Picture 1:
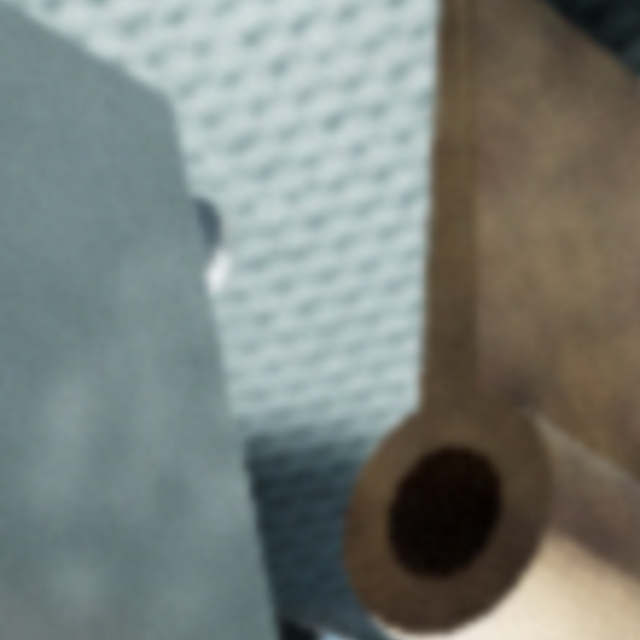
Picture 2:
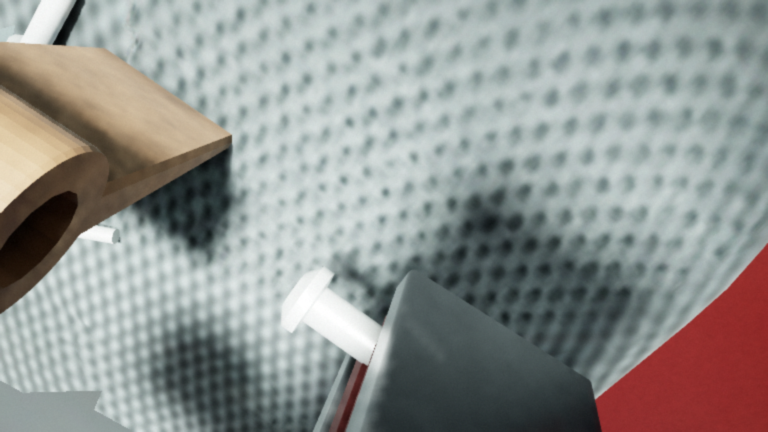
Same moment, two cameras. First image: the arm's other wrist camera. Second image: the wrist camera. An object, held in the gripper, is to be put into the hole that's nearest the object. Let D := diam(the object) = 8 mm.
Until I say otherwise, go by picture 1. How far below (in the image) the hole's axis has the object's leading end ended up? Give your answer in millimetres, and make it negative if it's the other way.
-6.6
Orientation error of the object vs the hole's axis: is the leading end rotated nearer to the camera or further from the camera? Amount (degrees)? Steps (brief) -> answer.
If it were straight, the object would be seen about 54° from end-on
It's seen about 51° from end-on
Its tail end leans 54 - 51 = 3° nearer to the camera, so its leading end points further from the camera
=> further, 3°
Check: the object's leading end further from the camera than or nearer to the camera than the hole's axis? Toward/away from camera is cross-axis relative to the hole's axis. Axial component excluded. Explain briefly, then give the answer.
Picture 1: leading end at (208, 259), hole at (442, 511)
Picture 2: leading end at (294, 289), hole at (36, 239)
Let g be the gap along the axis, d the offset away from picture 1's camera, and s the offset downward in picture 1
s ≈ -6.6 mm
In picture 1 it looks 22.4 mm out along the axis: 0.71 g + 0.7 d + 0.02 s = 22.4
In picture 2 it looks -9.8 mm across the axis (down is positive): -1.0 d - 0.05 s = -9.8
Solving: g = 21.7 mm, d = 10.1 mm
=> further
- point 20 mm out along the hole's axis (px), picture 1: (253, 396)
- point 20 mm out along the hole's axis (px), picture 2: (229, 360)
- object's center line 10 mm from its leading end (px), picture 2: (368, 342)
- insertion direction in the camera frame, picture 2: [-0.82, -0.56, -0.11]
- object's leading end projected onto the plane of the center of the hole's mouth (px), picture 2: (121, 176)
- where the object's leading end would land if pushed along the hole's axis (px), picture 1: (404, 384)
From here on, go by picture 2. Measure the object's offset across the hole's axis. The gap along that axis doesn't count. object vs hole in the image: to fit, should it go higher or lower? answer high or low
low
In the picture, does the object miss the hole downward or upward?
It misses upward in the picture.
